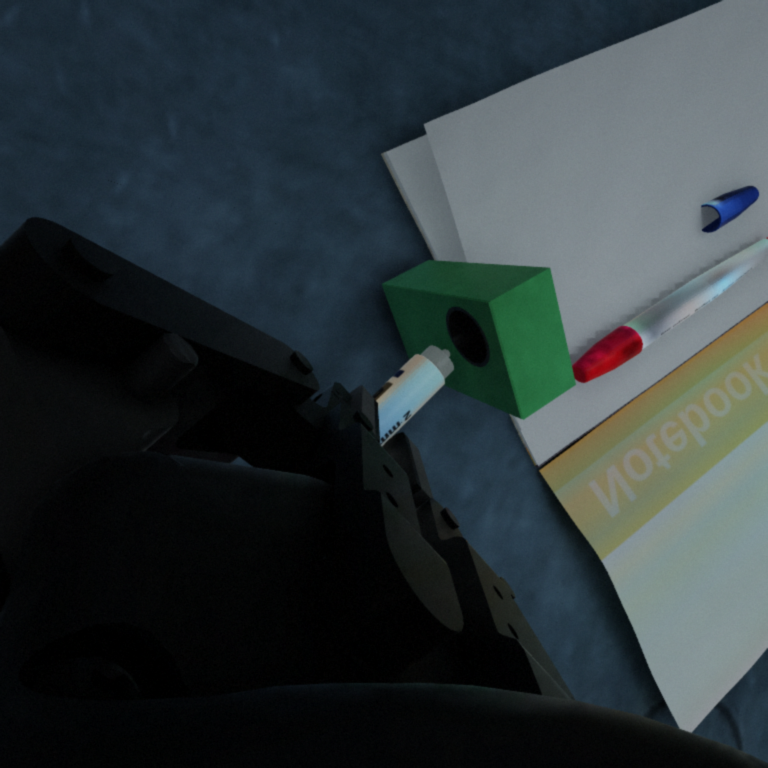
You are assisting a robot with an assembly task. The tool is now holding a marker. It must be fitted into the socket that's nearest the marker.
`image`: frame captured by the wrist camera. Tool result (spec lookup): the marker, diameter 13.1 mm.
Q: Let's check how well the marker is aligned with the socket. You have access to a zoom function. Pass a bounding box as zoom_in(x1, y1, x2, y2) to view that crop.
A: zoom_in(340, 240, 550, 450)
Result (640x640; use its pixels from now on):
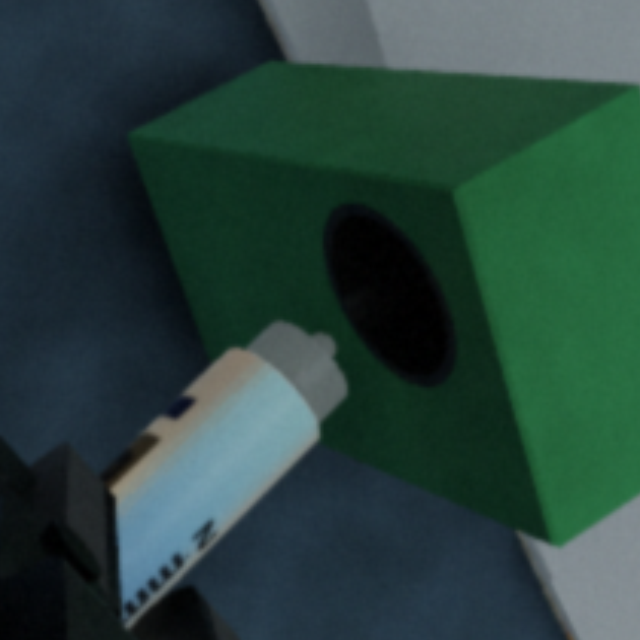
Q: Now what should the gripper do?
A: Swing the marker's back end 13° toward the top of the picture and 2° to the near side, pivoting on its leading end. Shift the marker 7.6 mm to the near side. Then guide it straight in.
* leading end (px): (330, 338)
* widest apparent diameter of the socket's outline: 179 px
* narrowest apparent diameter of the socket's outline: 85 px
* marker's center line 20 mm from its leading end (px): (199, 466)
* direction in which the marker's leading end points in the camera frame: [0.70, -0.67, 0.25]
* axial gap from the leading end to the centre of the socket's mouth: 4.1 mm
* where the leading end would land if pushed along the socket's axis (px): (361, 320)
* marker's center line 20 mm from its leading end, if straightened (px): (174, 429)
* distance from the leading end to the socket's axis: 7.7 mm
